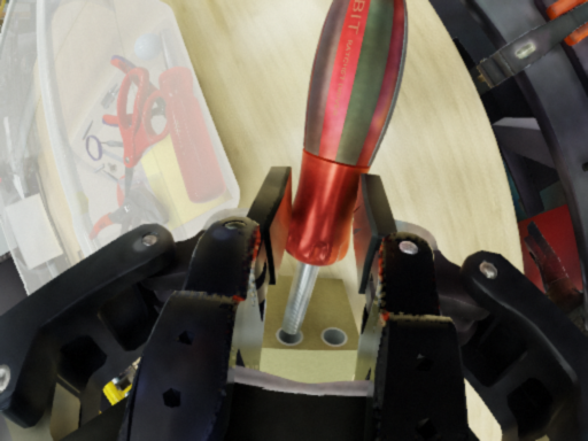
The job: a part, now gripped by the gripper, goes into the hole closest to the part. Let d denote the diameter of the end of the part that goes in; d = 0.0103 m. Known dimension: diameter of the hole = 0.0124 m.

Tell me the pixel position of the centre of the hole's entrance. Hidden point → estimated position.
(289, 335)

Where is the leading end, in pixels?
(290, 327)

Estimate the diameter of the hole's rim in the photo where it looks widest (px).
22 px

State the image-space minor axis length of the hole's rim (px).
16 px

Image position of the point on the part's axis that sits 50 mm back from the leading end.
(312, 250)

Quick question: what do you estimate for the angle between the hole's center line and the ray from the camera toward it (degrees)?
44°

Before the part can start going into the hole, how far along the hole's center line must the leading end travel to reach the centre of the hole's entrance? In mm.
8 mm

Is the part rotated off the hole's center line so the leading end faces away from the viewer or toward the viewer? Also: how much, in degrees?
Away, 3°

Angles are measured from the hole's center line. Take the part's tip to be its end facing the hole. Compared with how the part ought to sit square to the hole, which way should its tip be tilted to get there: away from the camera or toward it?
Toward it

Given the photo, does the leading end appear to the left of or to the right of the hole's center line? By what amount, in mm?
0 mm

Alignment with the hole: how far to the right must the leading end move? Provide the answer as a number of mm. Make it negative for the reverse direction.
0

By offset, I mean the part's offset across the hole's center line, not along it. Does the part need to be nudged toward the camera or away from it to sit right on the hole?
Away from it

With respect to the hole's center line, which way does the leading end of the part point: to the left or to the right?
Left

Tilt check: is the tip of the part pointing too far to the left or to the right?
left
